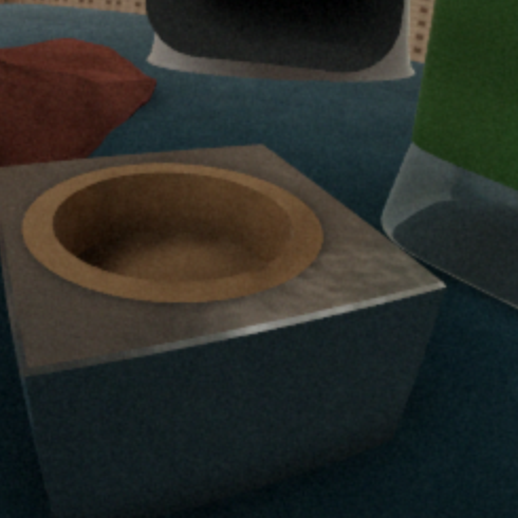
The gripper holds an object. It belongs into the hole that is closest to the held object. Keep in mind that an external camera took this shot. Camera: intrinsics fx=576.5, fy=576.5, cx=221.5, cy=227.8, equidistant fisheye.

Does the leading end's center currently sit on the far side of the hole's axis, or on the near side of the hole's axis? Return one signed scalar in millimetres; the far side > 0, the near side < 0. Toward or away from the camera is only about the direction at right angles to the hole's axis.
-1.4
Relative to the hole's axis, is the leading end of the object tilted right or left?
right
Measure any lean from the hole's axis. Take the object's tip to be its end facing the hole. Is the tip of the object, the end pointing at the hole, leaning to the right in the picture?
Yes
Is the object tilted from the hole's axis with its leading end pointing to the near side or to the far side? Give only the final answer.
near side
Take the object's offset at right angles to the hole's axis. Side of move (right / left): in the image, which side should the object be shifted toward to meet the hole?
Left
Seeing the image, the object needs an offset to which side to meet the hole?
The left
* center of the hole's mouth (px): (173, 217)
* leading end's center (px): (281, 59)
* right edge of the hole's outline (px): (293, 227)
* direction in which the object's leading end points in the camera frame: [-0.02, 0.91, 0.41]
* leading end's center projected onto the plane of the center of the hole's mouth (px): (261, 229)
